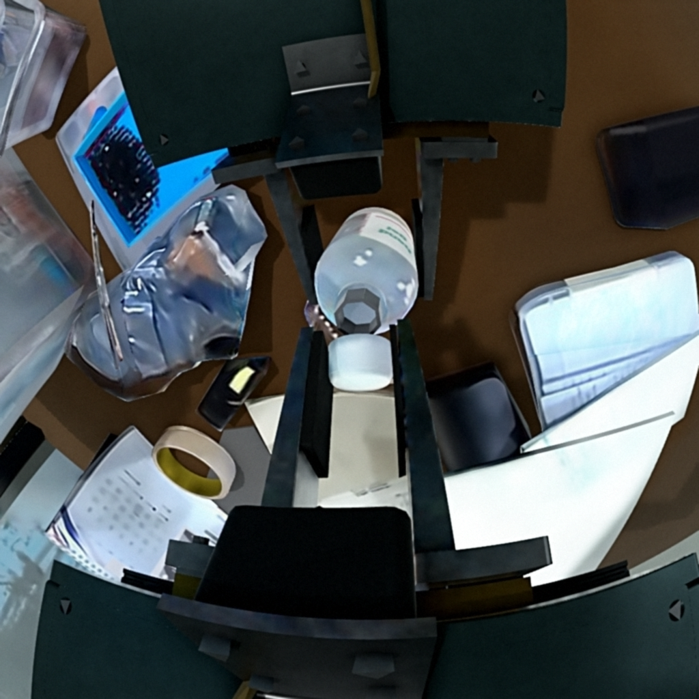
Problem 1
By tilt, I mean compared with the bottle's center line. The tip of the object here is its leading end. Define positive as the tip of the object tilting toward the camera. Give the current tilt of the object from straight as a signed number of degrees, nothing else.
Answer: 33

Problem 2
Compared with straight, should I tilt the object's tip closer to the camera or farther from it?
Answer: Farther from the camera.

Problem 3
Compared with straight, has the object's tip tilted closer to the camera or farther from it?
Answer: Closer to the camera.

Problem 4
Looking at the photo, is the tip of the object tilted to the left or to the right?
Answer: To the left.

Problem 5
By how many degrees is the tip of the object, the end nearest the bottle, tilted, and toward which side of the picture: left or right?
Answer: 12° to the left

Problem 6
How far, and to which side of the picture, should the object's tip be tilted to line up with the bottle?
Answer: 12° to the right

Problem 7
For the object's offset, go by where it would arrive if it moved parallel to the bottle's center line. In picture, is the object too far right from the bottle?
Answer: Yes

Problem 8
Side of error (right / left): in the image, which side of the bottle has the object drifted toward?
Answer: Right

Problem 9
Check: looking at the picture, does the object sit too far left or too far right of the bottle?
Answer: Too far right

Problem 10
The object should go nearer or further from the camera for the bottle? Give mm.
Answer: Nearer, 6.8 mm.

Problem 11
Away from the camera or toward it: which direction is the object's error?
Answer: Away from the camera.
